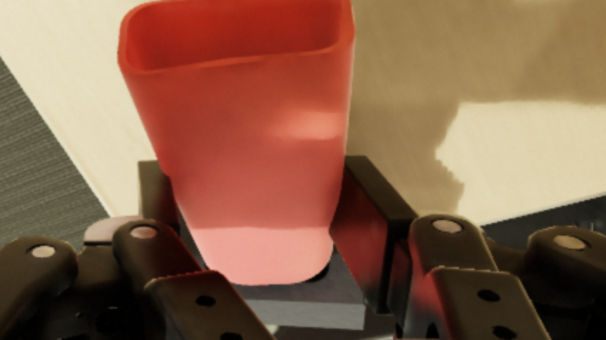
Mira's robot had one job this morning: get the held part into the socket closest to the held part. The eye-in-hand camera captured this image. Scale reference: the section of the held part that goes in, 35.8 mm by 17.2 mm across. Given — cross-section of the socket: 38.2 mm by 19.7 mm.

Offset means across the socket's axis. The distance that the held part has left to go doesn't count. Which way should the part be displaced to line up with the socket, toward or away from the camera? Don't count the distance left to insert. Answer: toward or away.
away
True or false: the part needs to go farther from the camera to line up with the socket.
True
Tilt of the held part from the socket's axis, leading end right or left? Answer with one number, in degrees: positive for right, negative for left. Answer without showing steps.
0
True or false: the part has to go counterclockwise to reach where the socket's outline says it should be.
False.
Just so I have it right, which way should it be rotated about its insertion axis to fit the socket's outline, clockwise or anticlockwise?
Clockwise
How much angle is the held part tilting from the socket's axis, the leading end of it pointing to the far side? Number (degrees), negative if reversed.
1
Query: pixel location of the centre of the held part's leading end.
[269, 263]
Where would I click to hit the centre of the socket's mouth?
[265, 251]
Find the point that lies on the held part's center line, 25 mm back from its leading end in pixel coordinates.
[262, 226]
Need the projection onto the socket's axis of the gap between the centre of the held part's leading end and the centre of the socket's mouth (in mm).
2.3
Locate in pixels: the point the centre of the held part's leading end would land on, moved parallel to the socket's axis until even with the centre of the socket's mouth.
[269, 267]
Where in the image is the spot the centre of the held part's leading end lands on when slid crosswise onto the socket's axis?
[264, 248]
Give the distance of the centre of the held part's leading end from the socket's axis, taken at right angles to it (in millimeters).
5.3
